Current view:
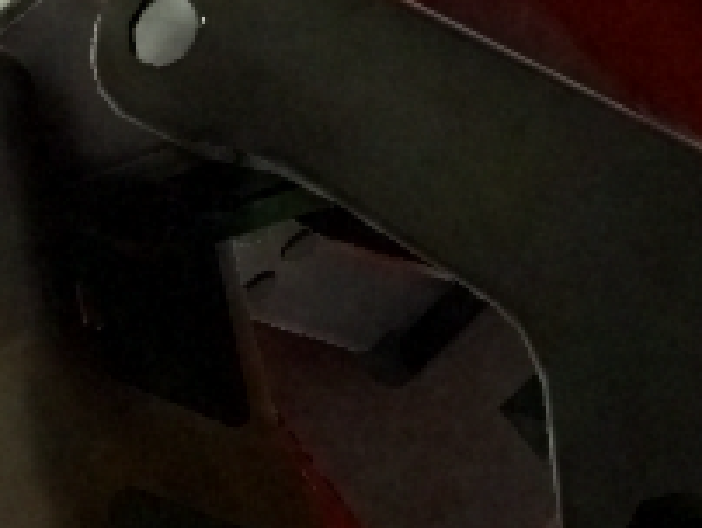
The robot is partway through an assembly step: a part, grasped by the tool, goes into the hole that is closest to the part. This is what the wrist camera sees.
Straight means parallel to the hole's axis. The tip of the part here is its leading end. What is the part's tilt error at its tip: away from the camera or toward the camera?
The tip is off by 3° toward the camera.
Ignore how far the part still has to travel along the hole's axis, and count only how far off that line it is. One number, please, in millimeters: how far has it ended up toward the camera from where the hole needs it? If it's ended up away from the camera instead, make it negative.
-2.8 mm
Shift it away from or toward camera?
Toward
